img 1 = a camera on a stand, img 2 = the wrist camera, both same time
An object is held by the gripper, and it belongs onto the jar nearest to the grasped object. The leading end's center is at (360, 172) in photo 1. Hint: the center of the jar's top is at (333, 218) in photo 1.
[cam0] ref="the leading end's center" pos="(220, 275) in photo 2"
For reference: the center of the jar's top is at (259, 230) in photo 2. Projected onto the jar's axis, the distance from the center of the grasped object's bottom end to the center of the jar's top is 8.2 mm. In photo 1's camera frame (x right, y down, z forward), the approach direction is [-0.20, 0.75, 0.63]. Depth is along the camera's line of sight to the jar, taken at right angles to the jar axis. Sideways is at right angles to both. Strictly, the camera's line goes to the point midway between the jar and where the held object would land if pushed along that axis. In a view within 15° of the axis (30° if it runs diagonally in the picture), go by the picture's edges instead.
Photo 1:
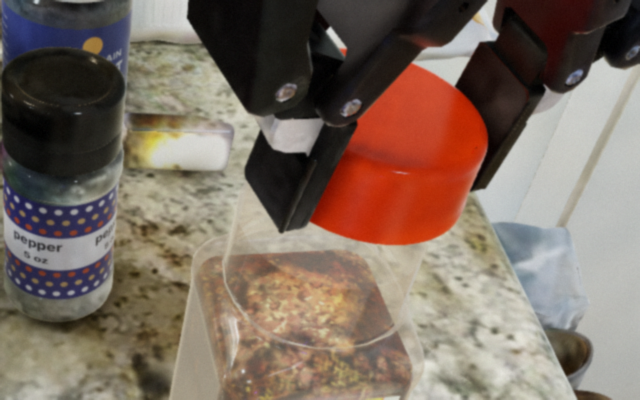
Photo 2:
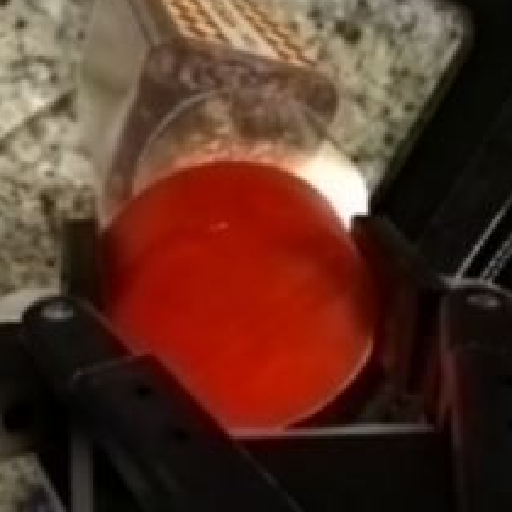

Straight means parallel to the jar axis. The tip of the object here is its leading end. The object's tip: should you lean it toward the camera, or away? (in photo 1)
away
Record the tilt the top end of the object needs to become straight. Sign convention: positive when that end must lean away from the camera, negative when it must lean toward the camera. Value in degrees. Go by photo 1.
-2°
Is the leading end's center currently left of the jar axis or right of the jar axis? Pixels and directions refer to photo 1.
Right
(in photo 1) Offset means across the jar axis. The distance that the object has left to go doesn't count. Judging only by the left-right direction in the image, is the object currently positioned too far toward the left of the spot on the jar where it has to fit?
No
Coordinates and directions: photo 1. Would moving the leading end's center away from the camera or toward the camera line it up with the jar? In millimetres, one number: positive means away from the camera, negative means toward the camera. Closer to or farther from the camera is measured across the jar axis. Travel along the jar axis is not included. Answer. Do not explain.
-11.6
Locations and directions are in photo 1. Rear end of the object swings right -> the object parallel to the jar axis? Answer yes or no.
No
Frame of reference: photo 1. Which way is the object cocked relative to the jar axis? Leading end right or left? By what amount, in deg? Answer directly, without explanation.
Left, 3 degrees
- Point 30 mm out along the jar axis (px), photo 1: (359, 125)
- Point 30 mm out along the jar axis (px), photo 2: (302, 313)
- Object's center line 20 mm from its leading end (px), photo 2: (238, 334)
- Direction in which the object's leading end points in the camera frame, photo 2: [-0.08, -0.47, 0.88]
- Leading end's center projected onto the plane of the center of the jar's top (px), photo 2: (212, 254)
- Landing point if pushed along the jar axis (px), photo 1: (353, 195)
